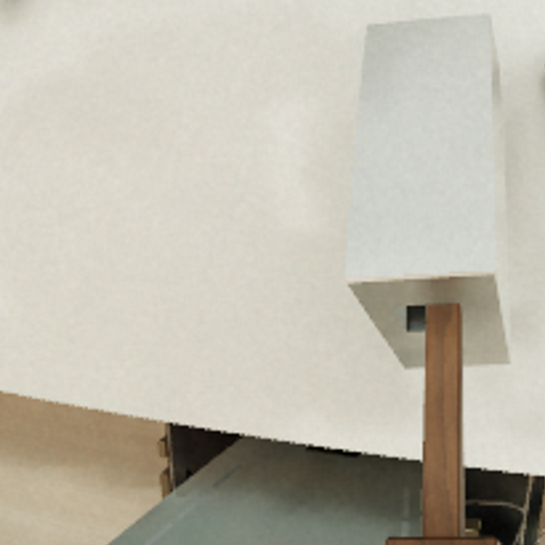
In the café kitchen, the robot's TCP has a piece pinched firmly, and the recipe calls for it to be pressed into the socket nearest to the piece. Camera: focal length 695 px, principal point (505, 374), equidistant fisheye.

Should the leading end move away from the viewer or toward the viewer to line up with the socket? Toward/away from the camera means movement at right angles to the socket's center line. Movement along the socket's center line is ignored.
away

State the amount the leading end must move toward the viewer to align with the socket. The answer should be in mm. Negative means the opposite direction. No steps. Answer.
-8.0

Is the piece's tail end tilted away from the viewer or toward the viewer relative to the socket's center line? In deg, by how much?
0°

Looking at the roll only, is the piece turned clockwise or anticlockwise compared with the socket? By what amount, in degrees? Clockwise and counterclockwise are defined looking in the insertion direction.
clockwise, 2°

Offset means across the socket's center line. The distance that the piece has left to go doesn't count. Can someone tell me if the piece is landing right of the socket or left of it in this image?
It's landing right of it.

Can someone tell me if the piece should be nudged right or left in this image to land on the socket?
It should be nudged left.

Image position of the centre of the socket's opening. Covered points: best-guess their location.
(425, 318)

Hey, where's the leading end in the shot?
(444, 308)

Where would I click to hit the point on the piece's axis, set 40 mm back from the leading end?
(444, 537)

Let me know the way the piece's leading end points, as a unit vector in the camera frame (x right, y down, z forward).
[-0.02, -0.96, 0.27]

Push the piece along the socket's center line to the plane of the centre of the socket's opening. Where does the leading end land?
(444, 303)
